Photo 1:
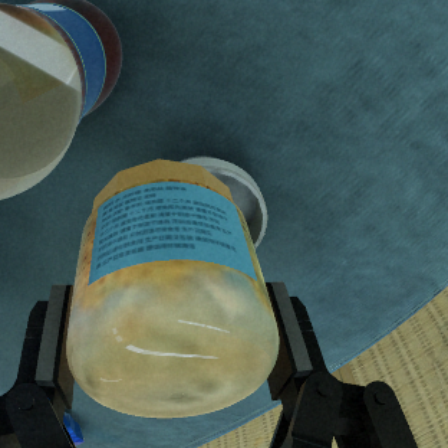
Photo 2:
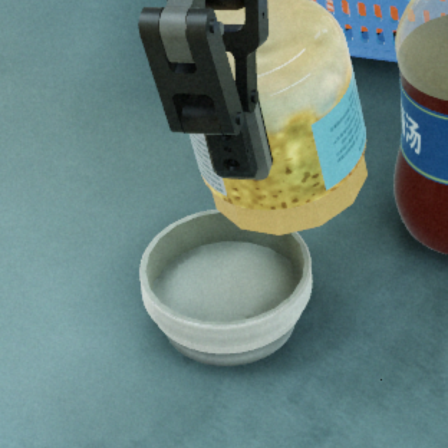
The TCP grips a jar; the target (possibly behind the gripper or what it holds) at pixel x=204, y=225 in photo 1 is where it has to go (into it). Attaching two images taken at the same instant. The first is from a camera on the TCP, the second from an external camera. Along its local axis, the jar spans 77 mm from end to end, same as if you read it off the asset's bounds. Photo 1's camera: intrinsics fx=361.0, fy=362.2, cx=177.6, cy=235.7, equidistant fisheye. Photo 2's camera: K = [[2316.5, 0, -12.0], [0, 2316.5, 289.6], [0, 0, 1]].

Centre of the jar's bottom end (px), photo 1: (164, 222)
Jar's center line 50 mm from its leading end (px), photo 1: (170, 320)
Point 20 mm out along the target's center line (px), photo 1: (207, 248)
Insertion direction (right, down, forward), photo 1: [-0.01, -0.59, 0.81]
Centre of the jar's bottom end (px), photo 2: (289, 177)
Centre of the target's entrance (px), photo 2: (225, 265)
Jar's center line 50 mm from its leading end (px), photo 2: (266, 86)
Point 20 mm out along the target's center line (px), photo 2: (222, 230)
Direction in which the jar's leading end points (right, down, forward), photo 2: [0.26, 0.67, 0.69]
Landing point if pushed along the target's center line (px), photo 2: (292, 236)
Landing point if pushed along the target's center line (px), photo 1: (165, 186)

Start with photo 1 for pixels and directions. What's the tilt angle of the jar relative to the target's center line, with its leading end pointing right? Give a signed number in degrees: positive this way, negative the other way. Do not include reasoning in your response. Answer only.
-3

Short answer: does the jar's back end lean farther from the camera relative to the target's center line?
Yes

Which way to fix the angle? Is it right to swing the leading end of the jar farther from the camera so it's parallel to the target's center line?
Yes

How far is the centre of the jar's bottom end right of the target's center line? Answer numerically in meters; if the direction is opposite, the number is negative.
-0.0193

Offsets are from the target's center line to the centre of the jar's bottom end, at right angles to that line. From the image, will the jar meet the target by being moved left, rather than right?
No

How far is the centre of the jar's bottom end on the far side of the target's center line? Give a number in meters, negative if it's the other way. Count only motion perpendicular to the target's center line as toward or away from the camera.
-0.0251

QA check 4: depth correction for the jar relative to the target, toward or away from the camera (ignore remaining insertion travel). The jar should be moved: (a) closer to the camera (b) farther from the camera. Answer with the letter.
b

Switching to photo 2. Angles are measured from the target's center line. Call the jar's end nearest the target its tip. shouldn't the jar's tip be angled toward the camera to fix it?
yes

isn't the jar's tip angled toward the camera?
no

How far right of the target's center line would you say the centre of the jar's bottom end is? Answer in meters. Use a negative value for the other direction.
0.0281
